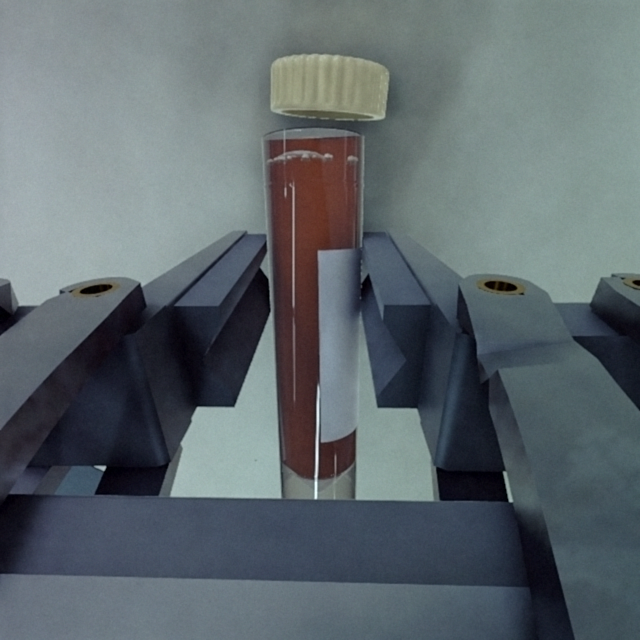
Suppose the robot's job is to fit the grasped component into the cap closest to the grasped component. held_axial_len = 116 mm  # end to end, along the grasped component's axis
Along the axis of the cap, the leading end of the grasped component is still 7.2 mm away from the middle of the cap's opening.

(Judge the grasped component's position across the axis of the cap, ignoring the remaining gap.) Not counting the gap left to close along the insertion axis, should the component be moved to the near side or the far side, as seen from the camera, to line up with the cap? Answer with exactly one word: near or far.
far

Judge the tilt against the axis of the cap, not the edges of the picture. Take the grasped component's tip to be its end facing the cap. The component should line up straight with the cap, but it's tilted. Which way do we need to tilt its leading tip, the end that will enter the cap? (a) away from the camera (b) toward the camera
b

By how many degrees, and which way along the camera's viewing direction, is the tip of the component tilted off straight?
10.1° away from the camera

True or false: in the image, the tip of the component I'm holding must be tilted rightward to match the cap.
True

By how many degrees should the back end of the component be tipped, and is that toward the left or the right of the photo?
4.0°, toward the left.

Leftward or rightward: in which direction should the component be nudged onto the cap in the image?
Rightward

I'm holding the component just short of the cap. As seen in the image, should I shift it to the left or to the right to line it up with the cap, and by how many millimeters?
To the right, 3.8 mm

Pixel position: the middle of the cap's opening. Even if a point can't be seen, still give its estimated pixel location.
(327, 114)

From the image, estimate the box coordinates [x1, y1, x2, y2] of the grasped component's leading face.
[261, 125, 363, 149]

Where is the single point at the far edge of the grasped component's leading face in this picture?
(313, 149)

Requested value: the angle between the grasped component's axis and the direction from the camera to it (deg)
78.5°

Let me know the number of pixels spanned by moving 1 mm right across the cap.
3.3

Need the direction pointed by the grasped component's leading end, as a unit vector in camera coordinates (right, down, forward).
[-0.01, -0.96, -0.27]

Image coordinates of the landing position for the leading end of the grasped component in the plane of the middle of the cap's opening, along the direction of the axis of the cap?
(314, 107)
